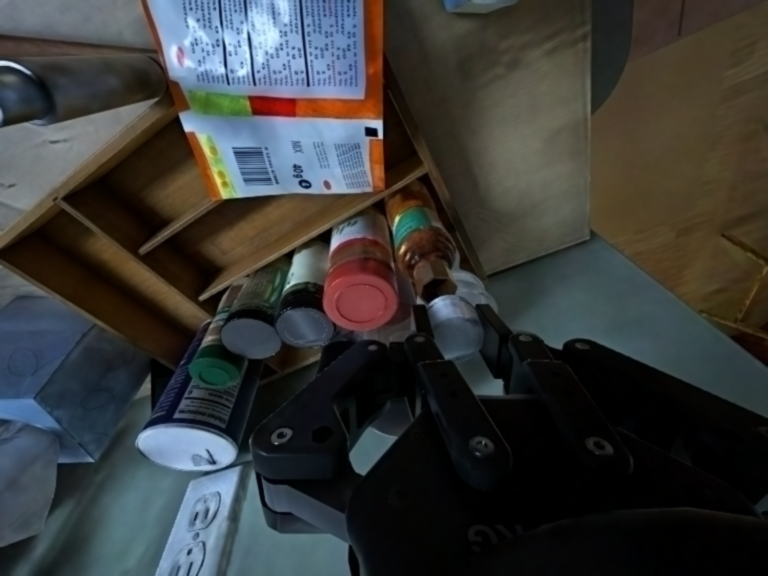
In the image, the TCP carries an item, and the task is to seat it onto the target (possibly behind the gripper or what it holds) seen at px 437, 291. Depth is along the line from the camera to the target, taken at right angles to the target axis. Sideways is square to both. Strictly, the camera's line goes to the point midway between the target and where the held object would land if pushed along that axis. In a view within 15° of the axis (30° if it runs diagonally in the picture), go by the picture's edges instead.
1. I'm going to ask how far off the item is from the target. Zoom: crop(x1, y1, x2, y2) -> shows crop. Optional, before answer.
crop(370, 240, 490, 360)
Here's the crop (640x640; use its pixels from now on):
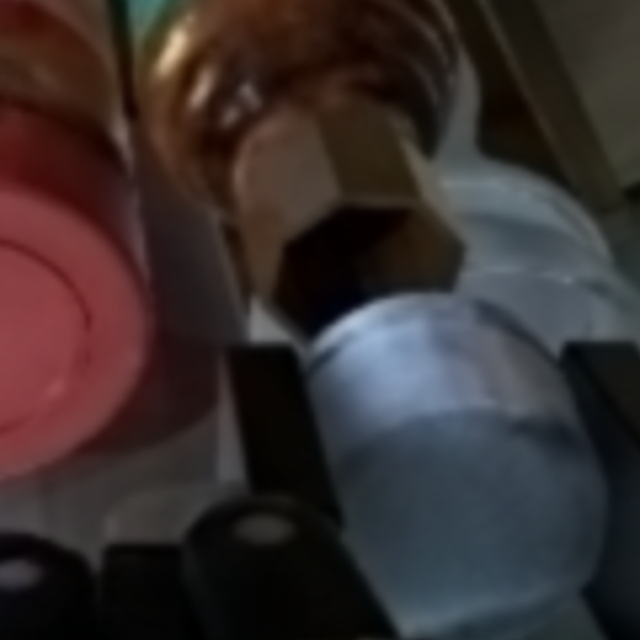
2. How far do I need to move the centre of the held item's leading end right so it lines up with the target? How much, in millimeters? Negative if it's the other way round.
-1.0
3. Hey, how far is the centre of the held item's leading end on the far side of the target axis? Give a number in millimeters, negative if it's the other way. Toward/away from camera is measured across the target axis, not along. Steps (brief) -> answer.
Leading end at [420, 420], target at [362, 276]
Gap along the axis ≈ 26.5 mm
Pushed straight on, it lands at [366, 262]
Its miss has a component of 11.9 px closer to the camera
Scale that way ≈ 6.73 px/mm
Offset = 11.9 / 6.73 = 1.8 mm
Answer: -1.8
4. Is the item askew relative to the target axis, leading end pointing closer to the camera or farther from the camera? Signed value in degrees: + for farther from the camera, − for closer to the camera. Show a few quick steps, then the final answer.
If it were straight, the item would be seen about 45° from end-on
It's seen about 33° from end-on
Its back end leans 45 - 33 = 12° closer to the camera, so its leading end points farther from the camera
Answer: 12
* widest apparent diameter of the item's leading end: 296 px
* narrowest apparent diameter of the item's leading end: 246 px
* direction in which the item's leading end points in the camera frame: [0.01, -0.43, 0.90]
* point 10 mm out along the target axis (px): [380, 332]
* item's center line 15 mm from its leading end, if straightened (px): [457, 529]
